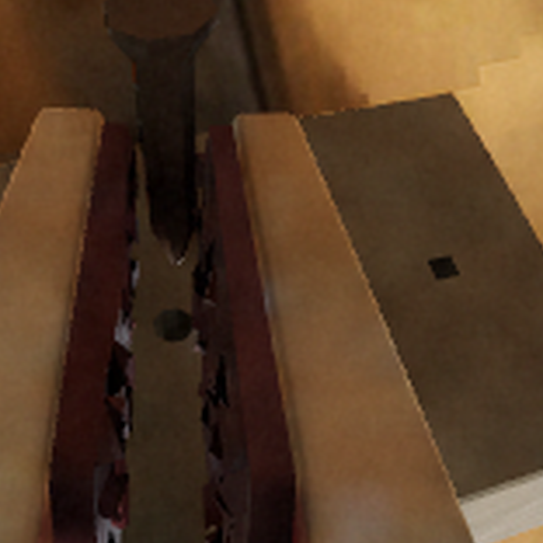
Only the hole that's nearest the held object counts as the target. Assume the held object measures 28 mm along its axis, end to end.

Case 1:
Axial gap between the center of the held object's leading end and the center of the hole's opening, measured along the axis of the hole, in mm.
29.0 mm
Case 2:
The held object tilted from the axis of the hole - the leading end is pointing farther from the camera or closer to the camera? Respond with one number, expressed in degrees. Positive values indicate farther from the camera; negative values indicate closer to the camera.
-5
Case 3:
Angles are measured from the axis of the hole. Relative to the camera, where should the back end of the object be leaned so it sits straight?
Toward the camera
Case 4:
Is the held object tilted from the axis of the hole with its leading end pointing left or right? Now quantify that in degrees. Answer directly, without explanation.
1° right
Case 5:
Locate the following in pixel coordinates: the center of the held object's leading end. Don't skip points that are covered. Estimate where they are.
[175, 260]
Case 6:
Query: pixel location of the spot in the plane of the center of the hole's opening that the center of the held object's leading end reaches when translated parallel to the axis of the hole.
[180, 397]
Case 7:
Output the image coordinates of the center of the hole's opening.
[173, 325]
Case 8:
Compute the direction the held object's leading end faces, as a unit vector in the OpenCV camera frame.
[0.02, 0.80, 0.61]
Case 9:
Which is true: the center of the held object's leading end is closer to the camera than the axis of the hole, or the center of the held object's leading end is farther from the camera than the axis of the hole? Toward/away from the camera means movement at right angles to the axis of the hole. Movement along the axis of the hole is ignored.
closer
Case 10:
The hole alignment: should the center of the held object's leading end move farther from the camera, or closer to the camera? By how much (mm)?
10.3 mm farther
